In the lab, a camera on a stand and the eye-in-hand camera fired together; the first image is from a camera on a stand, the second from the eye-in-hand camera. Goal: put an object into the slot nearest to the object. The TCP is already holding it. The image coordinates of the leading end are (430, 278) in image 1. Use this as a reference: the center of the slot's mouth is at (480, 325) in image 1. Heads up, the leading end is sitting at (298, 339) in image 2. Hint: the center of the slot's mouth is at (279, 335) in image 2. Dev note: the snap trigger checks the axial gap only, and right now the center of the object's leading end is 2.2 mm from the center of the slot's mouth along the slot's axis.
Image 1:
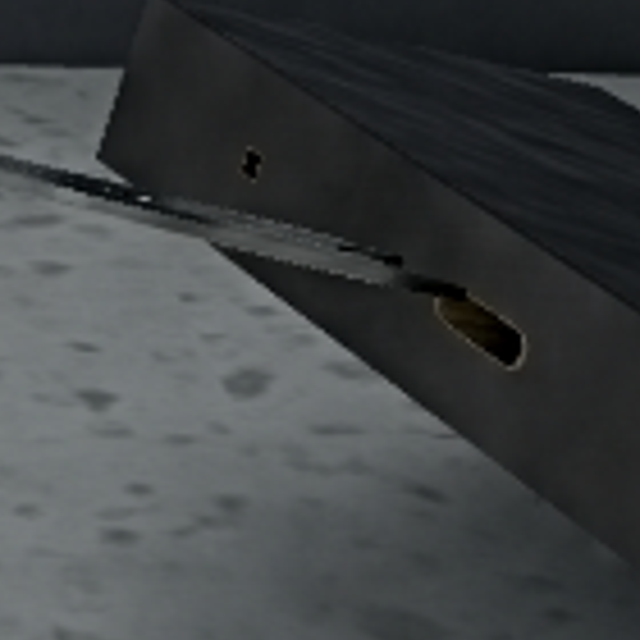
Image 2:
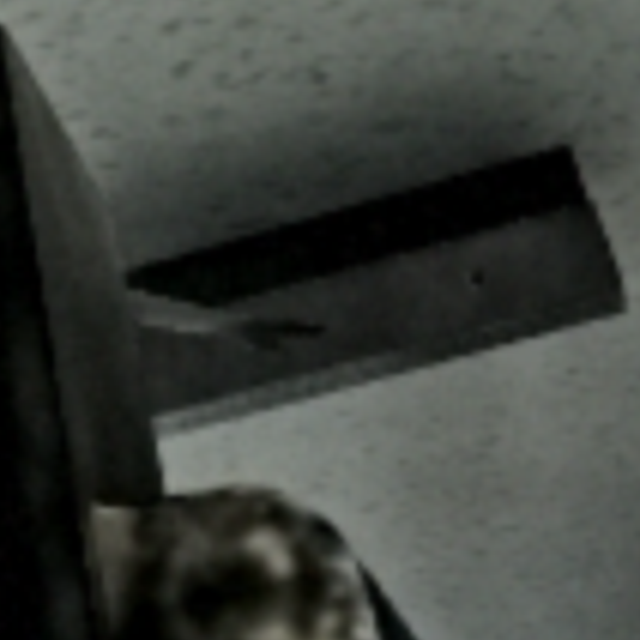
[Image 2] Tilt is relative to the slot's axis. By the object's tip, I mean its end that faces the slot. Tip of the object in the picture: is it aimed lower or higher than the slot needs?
higher

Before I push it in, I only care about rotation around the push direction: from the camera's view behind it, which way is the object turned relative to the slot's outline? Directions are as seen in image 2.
Counterclockwise

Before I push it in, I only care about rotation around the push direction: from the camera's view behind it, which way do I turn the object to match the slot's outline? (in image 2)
Clockwise
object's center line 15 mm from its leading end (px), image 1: (194, 219)
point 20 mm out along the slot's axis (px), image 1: (152, 267)
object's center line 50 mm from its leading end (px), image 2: (240, 327)
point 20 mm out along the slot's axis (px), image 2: (257, 321)
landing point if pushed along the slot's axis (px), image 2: (301, 340)
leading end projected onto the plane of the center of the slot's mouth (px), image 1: (464, 284)

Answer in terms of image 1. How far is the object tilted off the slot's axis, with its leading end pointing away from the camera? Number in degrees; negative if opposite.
2
